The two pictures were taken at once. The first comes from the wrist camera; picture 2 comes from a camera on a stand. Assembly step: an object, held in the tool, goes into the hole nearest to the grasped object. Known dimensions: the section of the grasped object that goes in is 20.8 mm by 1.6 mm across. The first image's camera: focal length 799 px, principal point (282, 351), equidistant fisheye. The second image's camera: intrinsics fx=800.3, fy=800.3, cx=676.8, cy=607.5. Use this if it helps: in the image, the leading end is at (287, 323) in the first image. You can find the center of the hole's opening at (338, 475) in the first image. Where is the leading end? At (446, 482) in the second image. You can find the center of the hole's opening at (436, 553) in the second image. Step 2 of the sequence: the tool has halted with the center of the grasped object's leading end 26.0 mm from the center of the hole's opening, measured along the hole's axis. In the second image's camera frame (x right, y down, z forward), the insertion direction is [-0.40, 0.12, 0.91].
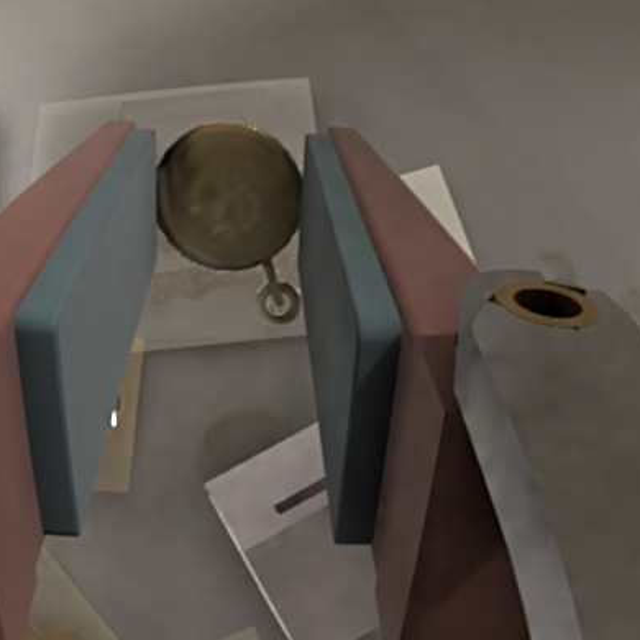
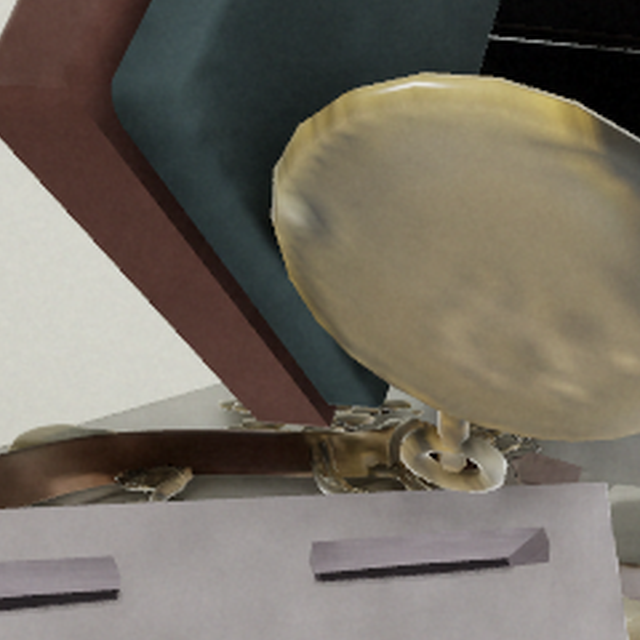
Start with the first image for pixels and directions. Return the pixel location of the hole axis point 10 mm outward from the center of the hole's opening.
(314, 422)
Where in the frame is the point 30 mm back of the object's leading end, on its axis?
(200, 138)
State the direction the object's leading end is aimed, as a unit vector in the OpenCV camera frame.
[0.39, 0.81, 0.43]
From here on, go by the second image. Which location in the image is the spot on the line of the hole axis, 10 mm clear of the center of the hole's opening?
(450, 533)
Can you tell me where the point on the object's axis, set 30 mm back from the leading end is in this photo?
(575, 154)
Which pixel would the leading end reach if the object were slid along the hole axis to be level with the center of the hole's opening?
(411, 550)
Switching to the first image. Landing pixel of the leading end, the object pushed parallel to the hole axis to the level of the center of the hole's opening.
(352, 468)
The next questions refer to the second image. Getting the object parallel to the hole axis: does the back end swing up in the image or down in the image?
Down
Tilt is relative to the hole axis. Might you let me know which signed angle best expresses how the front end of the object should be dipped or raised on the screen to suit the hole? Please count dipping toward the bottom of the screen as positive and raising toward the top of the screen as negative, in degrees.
-9°
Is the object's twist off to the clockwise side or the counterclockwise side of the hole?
clockwise
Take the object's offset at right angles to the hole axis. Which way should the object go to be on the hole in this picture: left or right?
right
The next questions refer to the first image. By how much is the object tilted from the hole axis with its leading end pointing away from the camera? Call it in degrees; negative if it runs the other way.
+9
